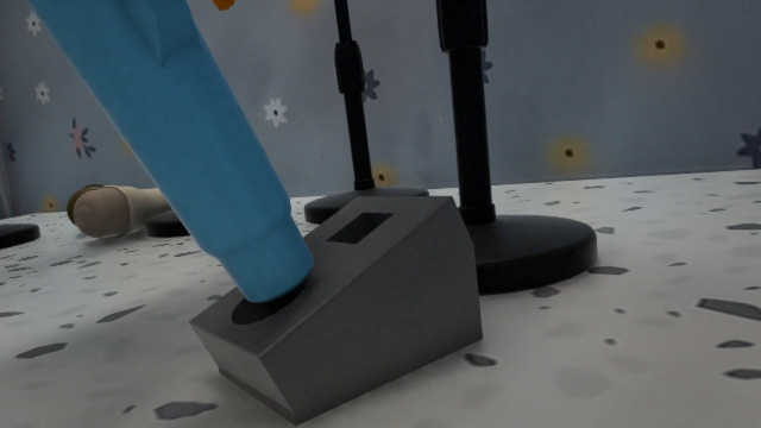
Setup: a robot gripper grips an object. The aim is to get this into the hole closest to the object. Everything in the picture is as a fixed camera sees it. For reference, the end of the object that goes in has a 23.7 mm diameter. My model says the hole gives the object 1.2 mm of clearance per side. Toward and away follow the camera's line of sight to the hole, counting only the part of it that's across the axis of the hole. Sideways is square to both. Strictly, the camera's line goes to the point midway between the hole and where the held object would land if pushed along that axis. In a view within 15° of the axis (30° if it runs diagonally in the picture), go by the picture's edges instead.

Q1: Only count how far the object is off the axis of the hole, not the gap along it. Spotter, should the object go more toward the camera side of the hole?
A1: No
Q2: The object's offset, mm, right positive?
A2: 5.5 mm
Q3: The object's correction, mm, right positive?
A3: -5.5 mm
